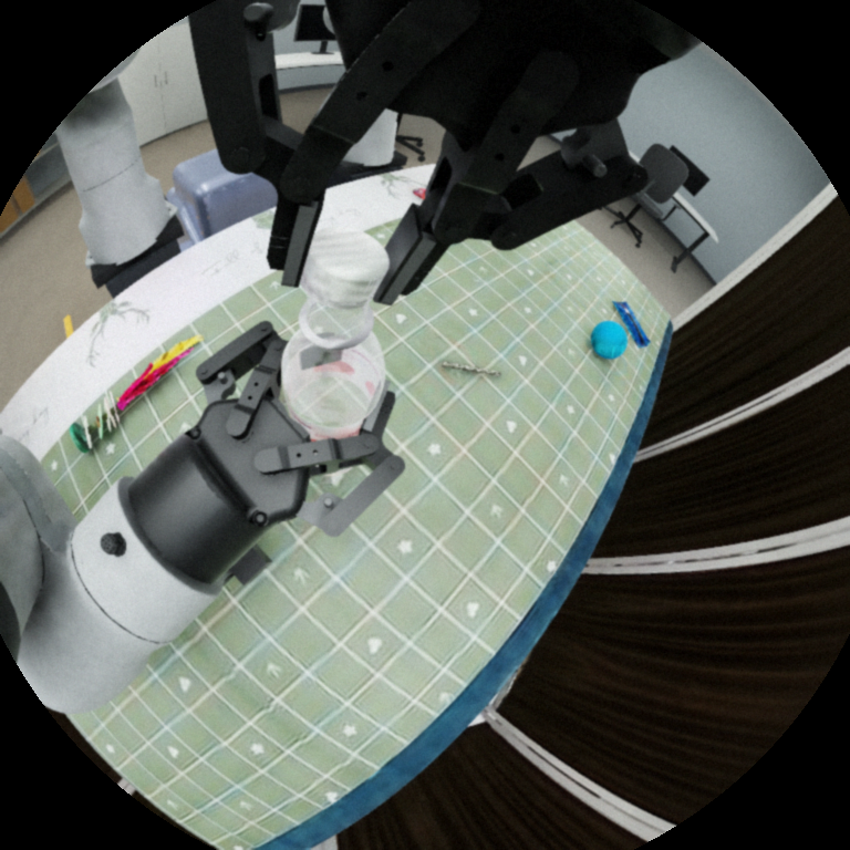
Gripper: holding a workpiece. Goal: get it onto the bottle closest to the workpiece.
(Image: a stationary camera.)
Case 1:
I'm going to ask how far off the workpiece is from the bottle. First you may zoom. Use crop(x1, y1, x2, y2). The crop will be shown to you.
crop(250, 220, 400, 370)
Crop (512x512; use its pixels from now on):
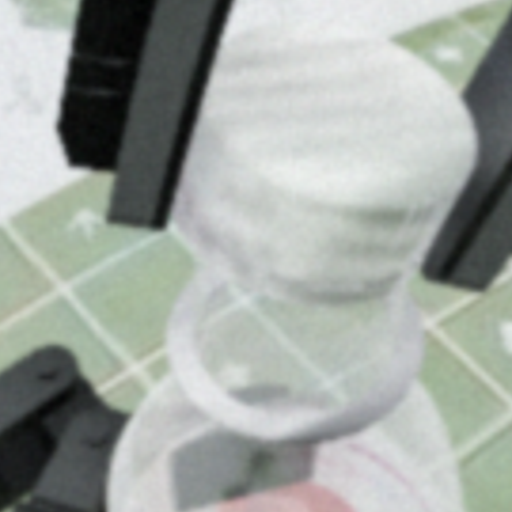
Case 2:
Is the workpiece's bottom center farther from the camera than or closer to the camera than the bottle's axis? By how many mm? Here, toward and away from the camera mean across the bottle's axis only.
farther, 2.9 mm
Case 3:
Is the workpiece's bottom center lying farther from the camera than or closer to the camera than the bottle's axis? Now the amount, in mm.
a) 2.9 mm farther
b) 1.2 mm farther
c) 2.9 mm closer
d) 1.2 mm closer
a
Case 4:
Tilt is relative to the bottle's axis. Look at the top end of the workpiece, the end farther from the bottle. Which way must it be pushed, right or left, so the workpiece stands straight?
Left
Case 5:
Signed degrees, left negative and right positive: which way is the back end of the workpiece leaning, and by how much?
+12°
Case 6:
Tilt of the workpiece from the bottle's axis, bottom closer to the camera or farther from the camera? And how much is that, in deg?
closer, 1 degree
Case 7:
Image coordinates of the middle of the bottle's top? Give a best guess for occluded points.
(296, 331)
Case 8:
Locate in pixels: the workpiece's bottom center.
(301, 205)
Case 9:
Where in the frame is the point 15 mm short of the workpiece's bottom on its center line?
(342, 109)
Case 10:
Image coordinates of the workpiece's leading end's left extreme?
(168, 178)
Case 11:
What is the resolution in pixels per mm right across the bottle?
7.8
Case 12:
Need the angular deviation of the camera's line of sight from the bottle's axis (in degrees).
39 degrees
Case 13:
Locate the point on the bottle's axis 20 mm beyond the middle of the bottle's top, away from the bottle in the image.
(306, 221)
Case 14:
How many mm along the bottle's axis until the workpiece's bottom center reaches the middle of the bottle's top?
19.8 mm
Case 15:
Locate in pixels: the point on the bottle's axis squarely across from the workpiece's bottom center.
(306, 223)
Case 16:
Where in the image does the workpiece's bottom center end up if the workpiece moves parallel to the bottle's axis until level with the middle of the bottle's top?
(291, 313)
